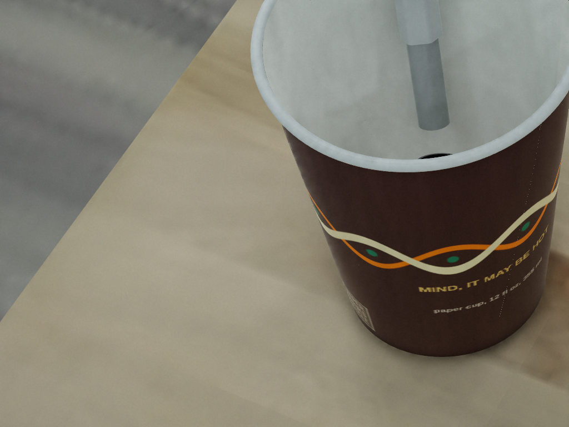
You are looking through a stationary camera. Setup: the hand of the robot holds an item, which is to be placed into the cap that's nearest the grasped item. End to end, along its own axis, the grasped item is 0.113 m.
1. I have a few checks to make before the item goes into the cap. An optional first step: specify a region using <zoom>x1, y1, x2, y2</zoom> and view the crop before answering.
<zoom>349, 0, 569, 220</zoom>
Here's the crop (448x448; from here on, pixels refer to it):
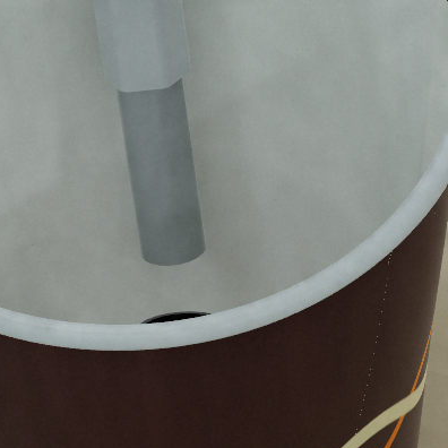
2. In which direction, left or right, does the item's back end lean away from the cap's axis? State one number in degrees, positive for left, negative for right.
3
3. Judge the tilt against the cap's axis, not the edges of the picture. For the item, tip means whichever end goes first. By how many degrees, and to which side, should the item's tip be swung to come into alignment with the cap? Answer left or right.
3 degrees, left
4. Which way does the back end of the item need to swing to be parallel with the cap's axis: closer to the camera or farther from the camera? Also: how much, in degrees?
10 degrees farther
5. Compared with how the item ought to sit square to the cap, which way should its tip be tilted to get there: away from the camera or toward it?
Toward it
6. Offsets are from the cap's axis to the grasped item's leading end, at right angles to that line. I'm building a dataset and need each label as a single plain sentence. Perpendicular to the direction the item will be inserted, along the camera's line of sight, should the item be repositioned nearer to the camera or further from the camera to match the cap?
It should be repositioned further from the camera.
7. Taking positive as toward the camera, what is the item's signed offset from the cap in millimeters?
+2 mm
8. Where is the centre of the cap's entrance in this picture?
(180, 325)
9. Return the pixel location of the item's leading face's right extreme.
(206, 245)
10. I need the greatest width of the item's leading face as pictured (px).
65
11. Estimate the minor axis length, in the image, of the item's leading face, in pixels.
30
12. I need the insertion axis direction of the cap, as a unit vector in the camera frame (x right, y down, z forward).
[0.10, 0.93, 0.34]
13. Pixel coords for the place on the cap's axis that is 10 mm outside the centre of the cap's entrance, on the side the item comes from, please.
(174, 256)
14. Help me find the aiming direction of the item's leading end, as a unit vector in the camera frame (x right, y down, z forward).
[0.16, 0.86, 0.49]
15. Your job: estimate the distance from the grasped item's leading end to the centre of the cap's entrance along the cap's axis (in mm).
12
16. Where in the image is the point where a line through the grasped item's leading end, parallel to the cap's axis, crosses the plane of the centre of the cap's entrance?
(180, 330)
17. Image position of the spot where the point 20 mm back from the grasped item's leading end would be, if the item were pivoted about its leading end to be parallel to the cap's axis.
(162, 109)
